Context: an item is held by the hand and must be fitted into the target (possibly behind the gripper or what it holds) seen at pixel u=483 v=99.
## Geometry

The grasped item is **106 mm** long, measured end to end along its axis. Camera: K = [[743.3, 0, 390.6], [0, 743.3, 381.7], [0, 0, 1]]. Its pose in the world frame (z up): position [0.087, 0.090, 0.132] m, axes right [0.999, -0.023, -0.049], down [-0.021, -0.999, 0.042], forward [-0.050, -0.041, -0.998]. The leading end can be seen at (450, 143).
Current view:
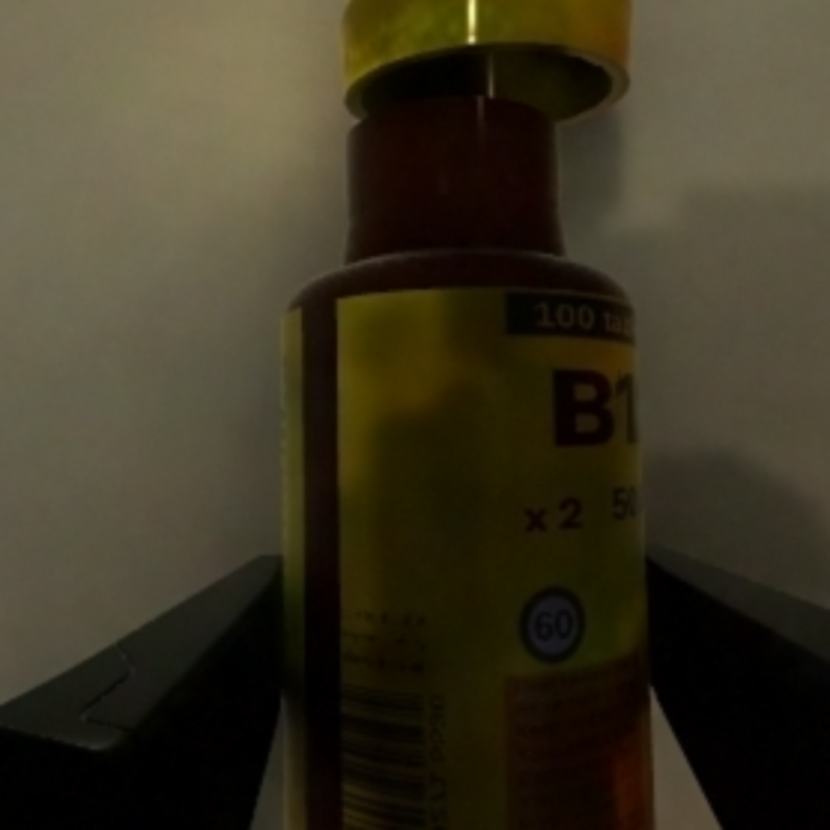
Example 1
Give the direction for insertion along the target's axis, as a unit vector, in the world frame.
[0.00, 1.00, 0.00]
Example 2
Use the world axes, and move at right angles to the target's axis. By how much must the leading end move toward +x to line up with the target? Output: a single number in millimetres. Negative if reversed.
+4.7
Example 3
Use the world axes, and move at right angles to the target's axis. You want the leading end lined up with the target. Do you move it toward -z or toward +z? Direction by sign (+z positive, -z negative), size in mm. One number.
+3.6
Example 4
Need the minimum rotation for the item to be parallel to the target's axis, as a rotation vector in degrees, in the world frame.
[7, 0, 0]
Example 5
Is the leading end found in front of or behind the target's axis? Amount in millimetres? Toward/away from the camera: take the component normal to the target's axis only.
3.4 mm behind
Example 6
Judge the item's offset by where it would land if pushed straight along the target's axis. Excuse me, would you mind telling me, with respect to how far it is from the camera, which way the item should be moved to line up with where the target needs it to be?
Nearer the camera
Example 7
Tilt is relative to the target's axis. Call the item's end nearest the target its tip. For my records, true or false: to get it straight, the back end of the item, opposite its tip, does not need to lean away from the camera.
False
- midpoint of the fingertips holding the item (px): (451, 586)
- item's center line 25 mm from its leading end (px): (454, 311)
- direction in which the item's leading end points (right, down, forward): [-0.02, -1.00, 0.07]
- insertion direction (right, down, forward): [-0.02, -1.00, -0.05]
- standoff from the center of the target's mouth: 5.0 mm
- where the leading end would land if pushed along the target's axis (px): (450, 109)
